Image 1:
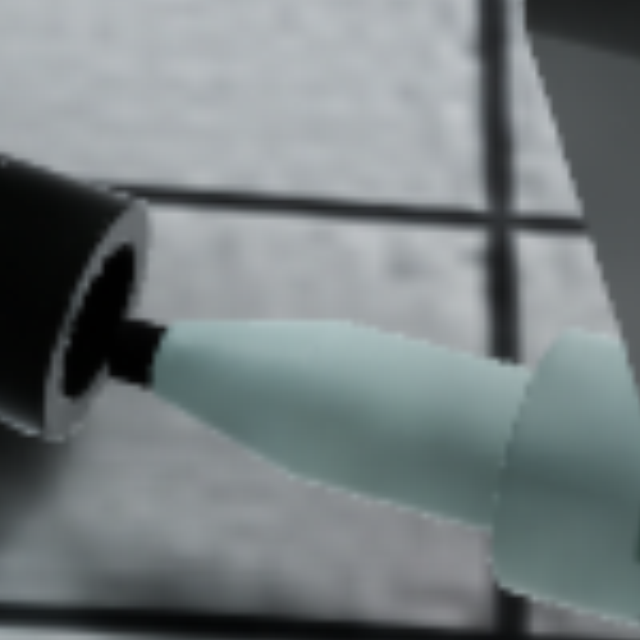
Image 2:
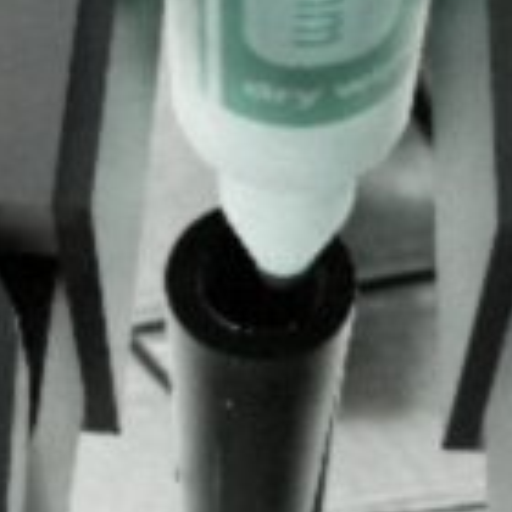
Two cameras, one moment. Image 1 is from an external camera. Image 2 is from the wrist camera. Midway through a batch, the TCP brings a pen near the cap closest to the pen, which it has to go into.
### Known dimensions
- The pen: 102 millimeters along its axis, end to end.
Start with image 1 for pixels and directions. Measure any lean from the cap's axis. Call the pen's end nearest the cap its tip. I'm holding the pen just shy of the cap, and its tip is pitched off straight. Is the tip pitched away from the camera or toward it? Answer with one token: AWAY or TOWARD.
AWAY
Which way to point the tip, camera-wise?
Toward the camera.
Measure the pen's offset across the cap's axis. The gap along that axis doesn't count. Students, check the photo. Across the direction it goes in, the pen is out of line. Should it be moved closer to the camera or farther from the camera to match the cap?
Farther
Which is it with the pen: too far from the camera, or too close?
Too close to the camera, 1.4 mm.
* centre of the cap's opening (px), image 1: x=98, y=321
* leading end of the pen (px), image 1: x=119, y=347
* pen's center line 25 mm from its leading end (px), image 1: x=503, y=449
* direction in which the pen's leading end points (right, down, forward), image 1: [-0.91, -0.25, 0.34]
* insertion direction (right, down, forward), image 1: [-0.90, -0.35, 0.26]
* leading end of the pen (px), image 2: x=282, y=266
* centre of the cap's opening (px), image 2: x=260, y=276
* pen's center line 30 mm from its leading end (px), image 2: x=292, y=68
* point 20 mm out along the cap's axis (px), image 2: x=269, y=127
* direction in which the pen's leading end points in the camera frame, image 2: [0.02, 0.44, 0.90]
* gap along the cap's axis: 2.2 mm
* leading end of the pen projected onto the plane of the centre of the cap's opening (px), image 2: x=281, y=281
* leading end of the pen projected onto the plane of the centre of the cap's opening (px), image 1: x=87, y=335
